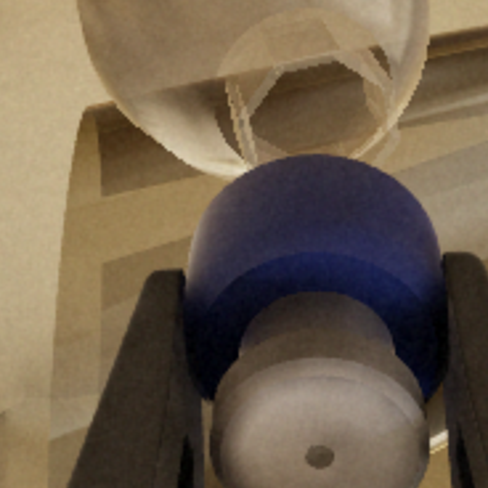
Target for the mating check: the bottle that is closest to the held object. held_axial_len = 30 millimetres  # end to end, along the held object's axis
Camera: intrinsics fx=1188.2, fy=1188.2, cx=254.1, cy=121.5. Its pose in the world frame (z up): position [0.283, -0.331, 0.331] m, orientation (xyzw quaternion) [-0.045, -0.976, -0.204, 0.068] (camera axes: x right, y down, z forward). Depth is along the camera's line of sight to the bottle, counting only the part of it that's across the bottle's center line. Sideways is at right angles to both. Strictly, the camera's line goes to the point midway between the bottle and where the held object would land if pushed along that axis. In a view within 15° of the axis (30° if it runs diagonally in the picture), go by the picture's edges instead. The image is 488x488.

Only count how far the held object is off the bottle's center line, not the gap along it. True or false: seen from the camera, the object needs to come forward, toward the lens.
True

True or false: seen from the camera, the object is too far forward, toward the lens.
False

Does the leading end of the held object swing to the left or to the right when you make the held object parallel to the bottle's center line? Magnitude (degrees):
left, 10°

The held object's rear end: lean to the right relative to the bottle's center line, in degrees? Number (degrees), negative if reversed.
-10

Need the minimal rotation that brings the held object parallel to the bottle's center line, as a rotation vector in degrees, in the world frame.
[0, -10, 0]

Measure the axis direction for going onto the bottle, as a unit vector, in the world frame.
[0.00, 0.00, -1.00]

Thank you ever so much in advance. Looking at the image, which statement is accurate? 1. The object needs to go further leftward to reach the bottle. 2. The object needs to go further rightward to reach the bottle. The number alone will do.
2

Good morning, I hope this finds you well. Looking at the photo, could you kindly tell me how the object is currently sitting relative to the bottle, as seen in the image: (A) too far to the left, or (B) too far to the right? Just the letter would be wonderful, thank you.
A

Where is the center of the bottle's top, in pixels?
(320, 128)

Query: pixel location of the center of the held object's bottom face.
(314, 266)

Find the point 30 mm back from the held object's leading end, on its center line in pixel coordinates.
(319, 457)

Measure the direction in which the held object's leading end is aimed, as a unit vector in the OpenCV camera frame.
[0.03, -0.41, 0.91]

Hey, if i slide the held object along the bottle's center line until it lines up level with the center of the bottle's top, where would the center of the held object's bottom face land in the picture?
(273, 161)

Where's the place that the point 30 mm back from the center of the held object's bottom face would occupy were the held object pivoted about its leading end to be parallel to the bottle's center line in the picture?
(385, 449)

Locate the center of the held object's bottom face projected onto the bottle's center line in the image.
(370, 228)
